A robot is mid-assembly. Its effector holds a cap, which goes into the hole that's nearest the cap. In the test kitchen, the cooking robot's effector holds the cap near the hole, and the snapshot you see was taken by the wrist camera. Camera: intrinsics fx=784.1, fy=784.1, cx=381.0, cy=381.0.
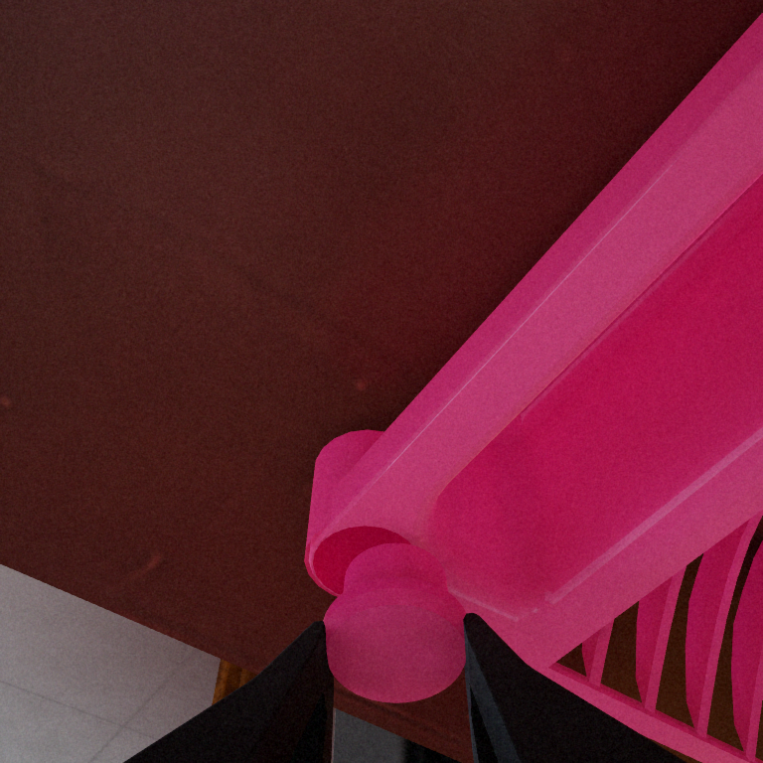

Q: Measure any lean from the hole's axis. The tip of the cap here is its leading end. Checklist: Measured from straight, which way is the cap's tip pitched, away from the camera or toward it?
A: The tip is pitched 5.3° away from the camera.
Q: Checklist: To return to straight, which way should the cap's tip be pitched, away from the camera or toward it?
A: The tip should be pitched 5.3° toward the camera.
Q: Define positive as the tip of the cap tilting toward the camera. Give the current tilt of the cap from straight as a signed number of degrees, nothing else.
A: -5.3
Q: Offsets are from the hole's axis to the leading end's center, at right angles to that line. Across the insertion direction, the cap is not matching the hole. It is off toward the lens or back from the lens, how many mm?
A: Toward the lens, 2 mm.
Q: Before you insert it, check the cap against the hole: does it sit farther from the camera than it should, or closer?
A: Closer
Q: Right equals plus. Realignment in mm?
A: -6 mm
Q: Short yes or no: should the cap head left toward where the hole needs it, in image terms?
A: Yes
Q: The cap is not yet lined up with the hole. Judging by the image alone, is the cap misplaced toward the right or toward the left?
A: Toward the right
